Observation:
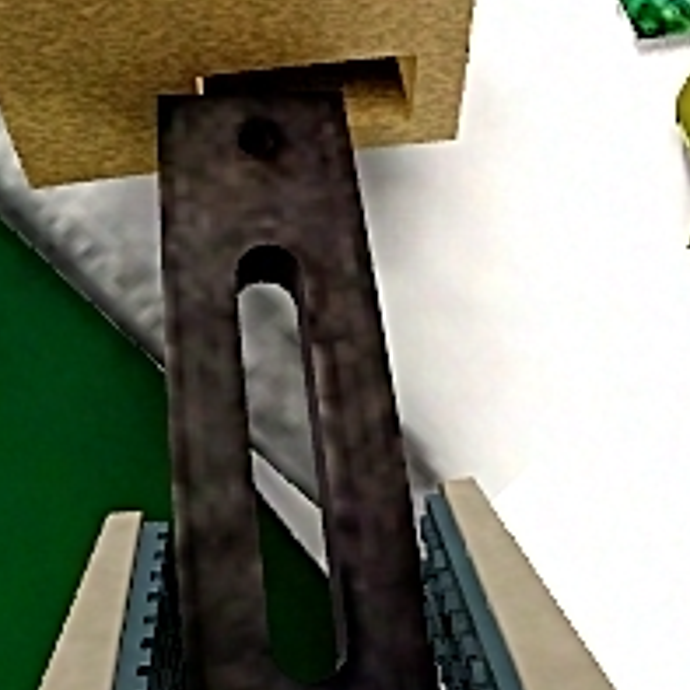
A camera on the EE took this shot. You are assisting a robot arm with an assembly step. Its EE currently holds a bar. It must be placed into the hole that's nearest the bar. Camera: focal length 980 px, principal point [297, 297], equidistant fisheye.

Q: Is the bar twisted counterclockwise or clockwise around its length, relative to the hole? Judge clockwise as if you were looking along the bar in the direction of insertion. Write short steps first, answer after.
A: Across its leading end, its midline runs from [157, 116] to [338, 111]
Matched to the hole, that would run from [158, 123] to [339, 104]
So it's rolled about 7° clockwise
Answer: Clockwise
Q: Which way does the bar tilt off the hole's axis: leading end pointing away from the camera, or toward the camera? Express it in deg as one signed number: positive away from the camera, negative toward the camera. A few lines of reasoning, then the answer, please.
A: If it were straight, the bar would be seen about 47° from end-on
It's seen about 49° from end-on
Its tail end leans 49 - 47 = 2° away from the camera, so its leading end points toward the camera
Answer: -2
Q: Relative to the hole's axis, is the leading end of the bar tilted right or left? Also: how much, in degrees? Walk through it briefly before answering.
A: Leading end at [248, 113]
50 mm back along its center line: [277, 389]
If it were straight, that would be at [279, 383]
The difference has a component of 3.5 px left
At about 7.32 px/mm, that's 3.5 / 7.32 = 0.5 mm
Its tail end leans asin(0.5 / 50) = 1° that way, so its leading end points right
Answer: Right, 1 degree
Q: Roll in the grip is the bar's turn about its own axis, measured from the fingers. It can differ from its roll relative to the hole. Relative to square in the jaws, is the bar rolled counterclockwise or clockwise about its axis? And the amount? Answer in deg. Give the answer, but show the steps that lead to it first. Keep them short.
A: Across its leading end, its midline runs from [157, 116] to [338, 111]
Square in the fingers, that would run from [158, 123] to [339, 105]
So it's rolled about 6° clockwise
Answer: Clockwise, 6 degrees
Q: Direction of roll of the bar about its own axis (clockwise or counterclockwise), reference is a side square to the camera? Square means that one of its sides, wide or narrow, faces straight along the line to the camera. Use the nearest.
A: Clockwise
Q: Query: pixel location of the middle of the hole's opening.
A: [308, 98]
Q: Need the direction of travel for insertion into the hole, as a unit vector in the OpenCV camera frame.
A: [-0.11, -0.84, 0.53]
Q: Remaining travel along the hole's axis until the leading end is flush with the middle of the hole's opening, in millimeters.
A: 1.6 mm
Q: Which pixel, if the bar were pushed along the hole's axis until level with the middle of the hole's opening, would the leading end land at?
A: [247, 106]
